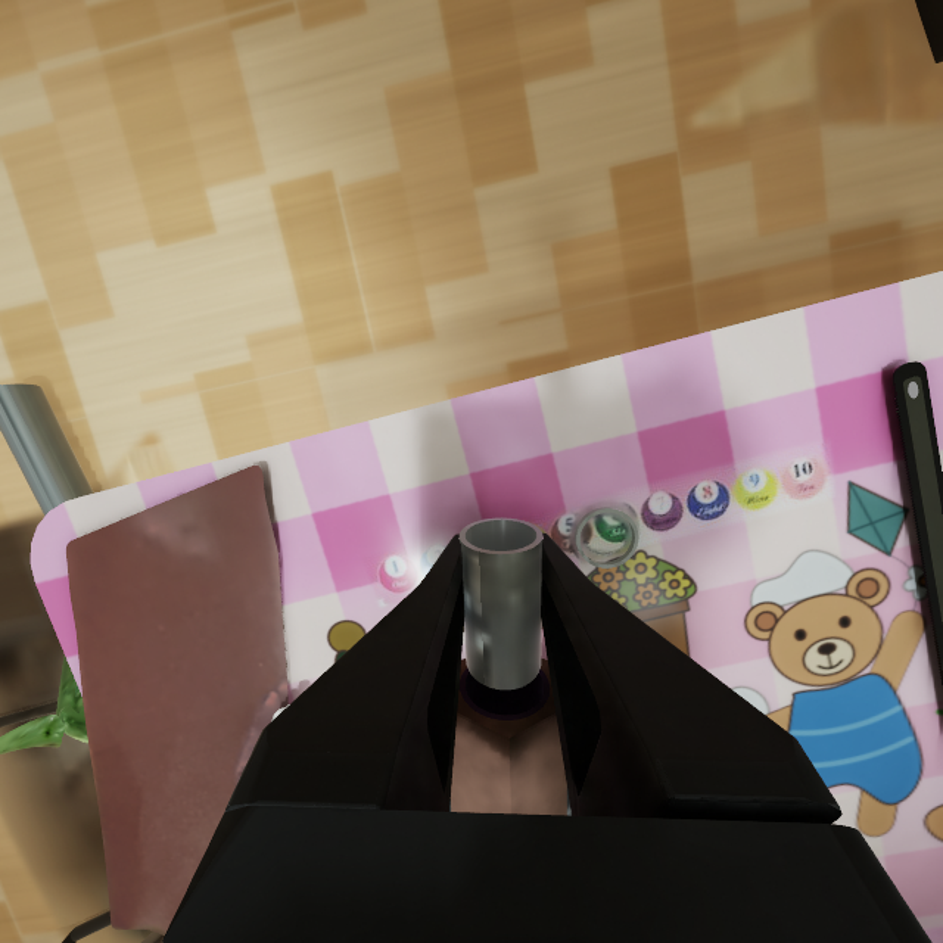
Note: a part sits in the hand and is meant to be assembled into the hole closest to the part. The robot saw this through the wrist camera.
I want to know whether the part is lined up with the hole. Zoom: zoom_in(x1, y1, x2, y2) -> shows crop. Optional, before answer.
zoom_in(360, 500, 660, 800)
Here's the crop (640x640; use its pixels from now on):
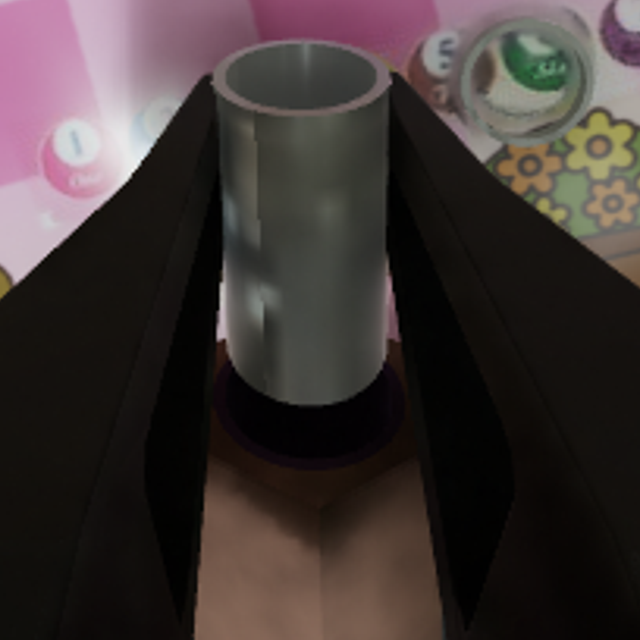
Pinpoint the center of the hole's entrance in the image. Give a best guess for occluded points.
[308, 390]
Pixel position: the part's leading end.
[306, 336]
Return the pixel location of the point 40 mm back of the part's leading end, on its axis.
[301, 116]
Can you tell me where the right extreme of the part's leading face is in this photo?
[386, 338]
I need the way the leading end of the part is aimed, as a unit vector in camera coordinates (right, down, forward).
[0.04, 0.97, 0.26]
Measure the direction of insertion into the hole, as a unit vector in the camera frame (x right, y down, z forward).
[0.03, 0.99, 0.12]
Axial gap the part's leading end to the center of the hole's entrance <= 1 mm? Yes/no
No
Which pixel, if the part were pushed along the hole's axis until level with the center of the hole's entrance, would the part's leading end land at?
[306, 375]
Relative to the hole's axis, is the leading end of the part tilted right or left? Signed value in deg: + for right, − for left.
0
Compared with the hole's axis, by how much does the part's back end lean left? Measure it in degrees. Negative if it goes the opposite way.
0
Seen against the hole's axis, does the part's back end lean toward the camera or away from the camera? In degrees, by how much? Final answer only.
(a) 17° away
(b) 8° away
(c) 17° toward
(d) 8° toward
d
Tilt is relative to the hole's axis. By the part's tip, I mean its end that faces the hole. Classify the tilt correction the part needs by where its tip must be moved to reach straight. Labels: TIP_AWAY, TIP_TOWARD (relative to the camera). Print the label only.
TIP_TOWARD
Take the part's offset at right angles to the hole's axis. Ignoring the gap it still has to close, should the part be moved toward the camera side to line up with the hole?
Yes
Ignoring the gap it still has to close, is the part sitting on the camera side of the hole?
No
